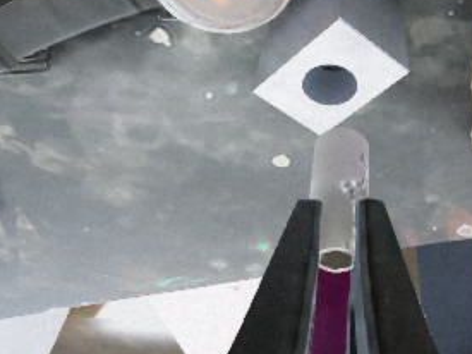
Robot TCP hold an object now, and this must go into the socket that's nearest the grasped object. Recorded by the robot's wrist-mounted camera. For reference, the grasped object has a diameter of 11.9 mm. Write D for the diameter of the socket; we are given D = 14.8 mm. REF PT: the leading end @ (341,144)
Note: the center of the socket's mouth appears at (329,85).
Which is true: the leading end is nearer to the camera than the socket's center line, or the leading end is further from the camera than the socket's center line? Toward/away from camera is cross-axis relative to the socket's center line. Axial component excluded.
nearer

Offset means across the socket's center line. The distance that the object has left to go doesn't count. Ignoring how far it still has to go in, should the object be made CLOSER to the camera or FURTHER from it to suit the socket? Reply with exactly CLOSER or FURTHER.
FURTHER
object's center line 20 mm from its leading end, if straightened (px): (338,233)
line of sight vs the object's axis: 51.0°
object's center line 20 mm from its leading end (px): (337,232)

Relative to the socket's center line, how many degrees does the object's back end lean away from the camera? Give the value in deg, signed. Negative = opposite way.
-0.1
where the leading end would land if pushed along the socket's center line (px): (344,80)

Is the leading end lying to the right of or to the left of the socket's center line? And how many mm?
right, 3.7 mm

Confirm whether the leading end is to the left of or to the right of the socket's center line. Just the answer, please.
right
